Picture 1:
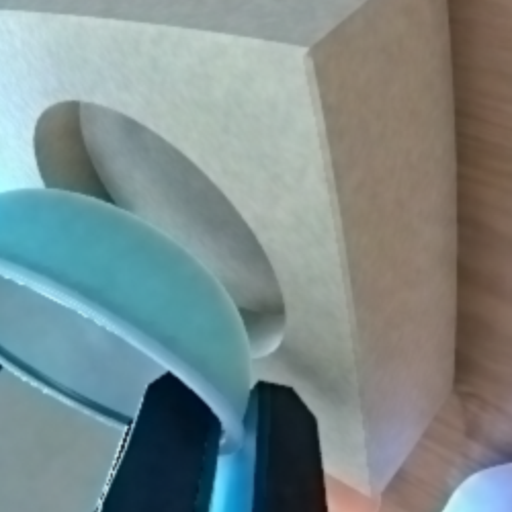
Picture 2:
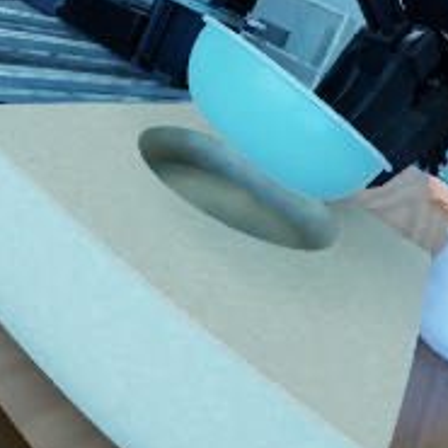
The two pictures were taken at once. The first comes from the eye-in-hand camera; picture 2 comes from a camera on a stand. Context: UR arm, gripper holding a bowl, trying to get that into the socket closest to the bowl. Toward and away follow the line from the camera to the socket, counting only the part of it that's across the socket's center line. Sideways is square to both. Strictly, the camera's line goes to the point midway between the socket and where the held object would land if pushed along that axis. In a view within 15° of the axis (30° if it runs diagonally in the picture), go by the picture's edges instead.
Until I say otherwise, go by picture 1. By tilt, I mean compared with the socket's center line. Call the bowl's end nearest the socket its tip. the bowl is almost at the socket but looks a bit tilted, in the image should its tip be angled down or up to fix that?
its tip should be angled down.
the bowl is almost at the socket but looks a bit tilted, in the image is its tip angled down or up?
its tip is angled up.
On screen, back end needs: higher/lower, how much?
Higher, 15°
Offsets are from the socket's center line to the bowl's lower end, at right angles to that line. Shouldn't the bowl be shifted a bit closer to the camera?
No
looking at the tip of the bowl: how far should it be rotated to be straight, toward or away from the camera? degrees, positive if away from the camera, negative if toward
-2°
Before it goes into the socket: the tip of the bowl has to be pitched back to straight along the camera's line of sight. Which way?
Toward the lens
